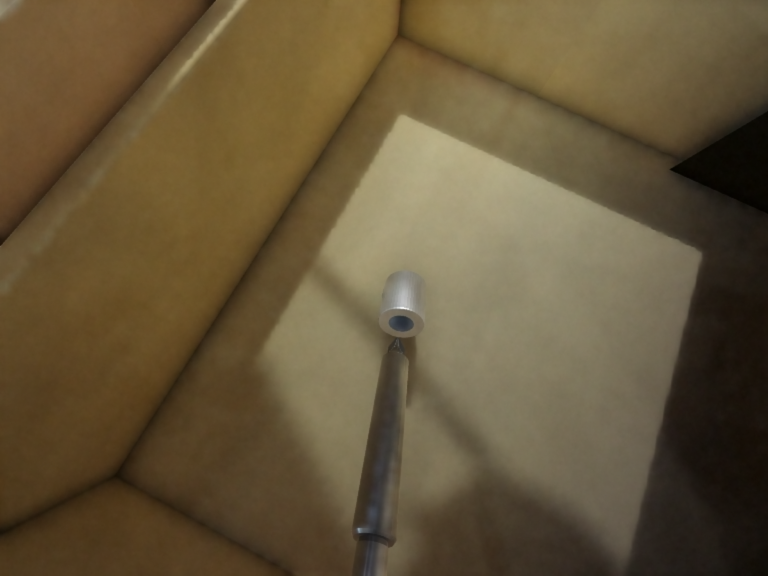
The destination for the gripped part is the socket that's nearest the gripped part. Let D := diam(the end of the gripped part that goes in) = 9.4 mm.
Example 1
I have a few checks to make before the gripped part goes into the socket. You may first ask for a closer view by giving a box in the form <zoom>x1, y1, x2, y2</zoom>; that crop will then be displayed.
<zoom>320, 290, 490, 460</zoom>
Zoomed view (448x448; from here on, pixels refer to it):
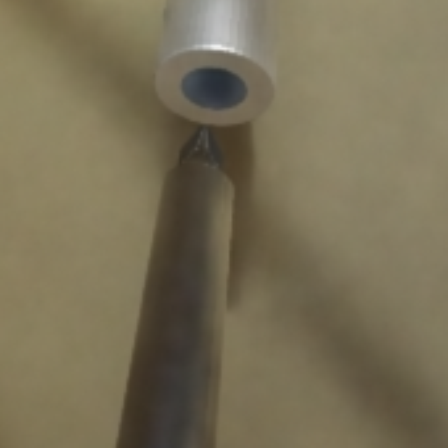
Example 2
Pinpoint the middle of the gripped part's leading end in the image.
(204, 126)
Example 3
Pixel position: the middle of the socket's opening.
(213, 89)
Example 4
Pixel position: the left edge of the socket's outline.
(180, 84)
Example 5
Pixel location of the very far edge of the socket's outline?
(211, 109)
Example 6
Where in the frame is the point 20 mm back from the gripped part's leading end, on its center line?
(191, 241)
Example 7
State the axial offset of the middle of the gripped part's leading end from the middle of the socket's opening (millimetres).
8.3 mm
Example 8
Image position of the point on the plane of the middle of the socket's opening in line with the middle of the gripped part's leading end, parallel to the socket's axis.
(210, 82)
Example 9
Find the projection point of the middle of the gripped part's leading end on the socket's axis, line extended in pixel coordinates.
(208, 133)
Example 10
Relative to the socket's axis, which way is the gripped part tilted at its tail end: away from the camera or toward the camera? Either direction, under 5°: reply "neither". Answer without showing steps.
toward
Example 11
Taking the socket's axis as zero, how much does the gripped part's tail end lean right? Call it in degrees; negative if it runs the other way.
0
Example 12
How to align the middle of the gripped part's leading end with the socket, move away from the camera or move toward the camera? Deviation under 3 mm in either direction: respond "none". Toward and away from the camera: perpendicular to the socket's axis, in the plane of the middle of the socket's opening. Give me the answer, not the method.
none
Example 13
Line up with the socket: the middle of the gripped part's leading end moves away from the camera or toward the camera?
away
